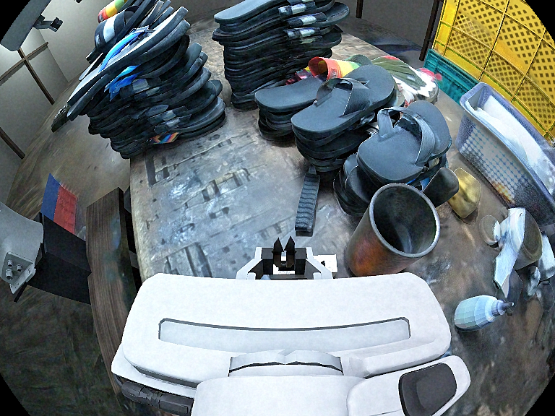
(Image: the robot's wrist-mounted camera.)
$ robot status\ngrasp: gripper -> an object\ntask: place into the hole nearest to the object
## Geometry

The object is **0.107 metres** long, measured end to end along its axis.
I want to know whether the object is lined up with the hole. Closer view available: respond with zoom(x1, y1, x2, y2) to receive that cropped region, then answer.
zoom(230, 210, 330, 310)
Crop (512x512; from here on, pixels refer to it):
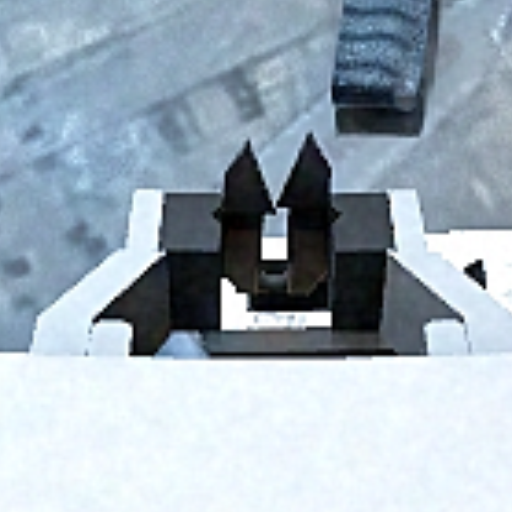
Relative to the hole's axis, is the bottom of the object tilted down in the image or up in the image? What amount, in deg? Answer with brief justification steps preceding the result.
Bottom at (272, 285)
50 mm back along its center line: (274, 234)
If it were straight, that would be at (260, 218)
The difference has a component of 15.8 px down in the image
At about 5.25 px/mm, that's 15.8 / 5.25 = 3.0 mm
Its tail end leans asin(3.0 / 50) = 3° that way, so its bottom points up in the image
Final answer: Up, 3°
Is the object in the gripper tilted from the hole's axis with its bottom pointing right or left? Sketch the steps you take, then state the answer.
Bottom at (272, 285)
50 mm back along its center line: (274, 234)
If it were straight, that would be at (260, 218)
The difference has a component of 14.5 px right
At about 5.49 px/mm, that's 14.5 / 5.49 = 2.6 mm
Its tail end leans asin(2.6 / 50) = 3° that way, so its bottom points left
Final answer: Left
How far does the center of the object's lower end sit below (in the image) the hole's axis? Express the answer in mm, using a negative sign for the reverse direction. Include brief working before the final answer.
Bottom at (272, 285), hole at (298, 284)
Gap along the axis ≈ 7.4 mm
Pushed straight in, it lands at (273, 293)
Its miss has a component of 8.2 px down in the image
Scale that way ≈ 4.2 px/mm
Offset = 8.2 / 4.2 = 2.0 mm
Final answer: 2.0
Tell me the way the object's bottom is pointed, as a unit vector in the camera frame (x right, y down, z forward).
[0.02, 0.43, 0.90]
